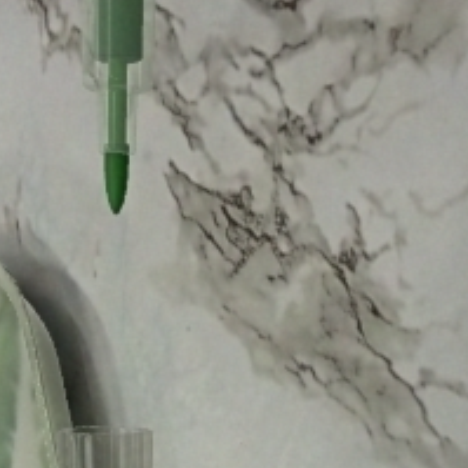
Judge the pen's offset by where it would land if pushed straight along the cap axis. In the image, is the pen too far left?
No
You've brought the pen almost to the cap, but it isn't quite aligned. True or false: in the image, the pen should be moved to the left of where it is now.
True
